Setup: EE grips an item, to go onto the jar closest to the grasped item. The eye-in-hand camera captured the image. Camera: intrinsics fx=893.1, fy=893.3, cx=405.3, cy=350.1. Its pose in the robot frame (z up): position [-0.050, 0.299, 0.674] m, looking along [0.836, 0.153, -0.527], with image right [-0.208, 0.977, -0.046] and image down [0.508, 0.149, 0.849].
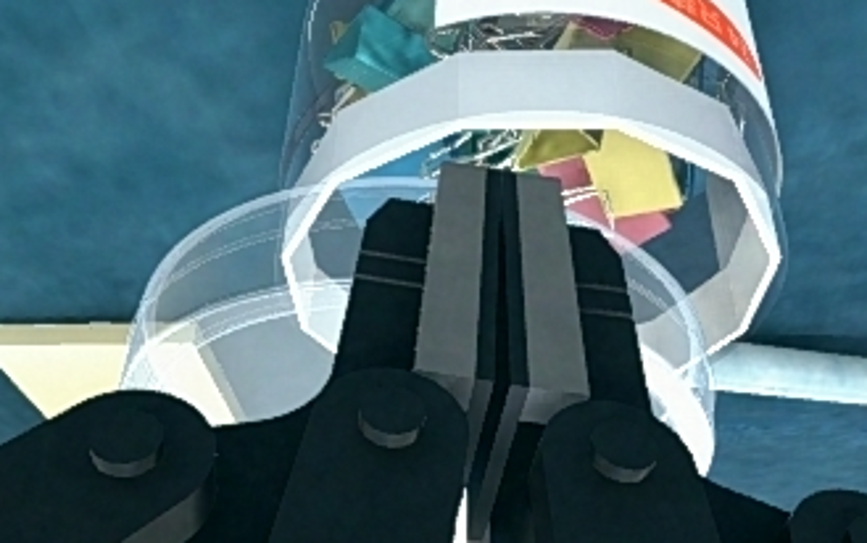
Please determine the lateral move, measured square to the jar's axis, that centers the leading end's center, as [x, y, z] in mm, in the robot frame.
[-5.9, 18.4, 0.0]
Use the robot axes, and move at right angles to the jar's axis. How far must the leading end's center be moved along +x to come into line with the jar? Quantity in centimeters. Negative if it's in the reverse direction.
-0.59
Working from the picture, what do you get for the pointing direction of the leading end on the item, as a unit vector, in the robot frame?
[0.03, 0.04, -1.00]
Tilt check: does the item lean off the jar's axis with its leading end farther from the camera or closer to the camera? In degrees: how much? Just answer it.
farther, 2.3°
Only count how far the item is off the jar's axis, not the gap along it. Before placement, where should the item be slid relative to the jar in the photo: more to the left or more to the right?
It should be slid more to the right.
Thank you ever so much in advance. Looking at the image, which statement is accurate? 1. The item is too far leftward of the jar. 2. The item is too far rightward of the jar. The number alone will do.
1
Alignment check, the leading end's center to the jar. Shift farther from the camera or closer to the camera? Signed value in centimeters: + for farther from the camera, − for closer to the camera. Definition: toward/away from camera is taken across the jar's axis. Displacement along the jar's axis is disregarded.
-0.08
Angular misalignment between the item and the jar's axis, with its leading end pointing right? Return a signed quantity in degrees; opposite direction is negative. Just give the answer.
1.7
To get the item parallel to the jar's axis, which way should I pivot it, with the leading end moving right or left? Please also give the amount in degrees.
left, 1.7°
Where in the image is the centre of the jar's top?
[521, 295]
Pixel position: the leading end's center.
[418, 371]
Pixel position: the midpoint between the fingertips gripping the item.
[483, 270]
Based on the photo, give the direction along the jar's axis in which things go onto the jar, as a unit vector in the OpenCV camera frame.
[0.05, -0.85, 0.53]
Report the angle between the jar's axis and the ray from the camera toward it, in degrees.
54.6°
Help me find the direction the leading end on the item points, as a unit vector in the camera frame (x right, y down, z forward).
[0.08, -0.83, 0.56]
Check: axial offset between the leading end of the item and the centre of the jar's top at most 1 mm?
no
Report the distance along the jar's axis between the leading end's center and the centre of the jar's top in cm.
1.68 cm
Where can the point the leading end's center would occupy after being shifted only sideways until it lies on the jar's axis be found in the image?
[523, 370]
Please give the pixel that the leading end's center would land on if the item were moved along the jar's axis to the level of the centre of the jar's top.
[421, 297]
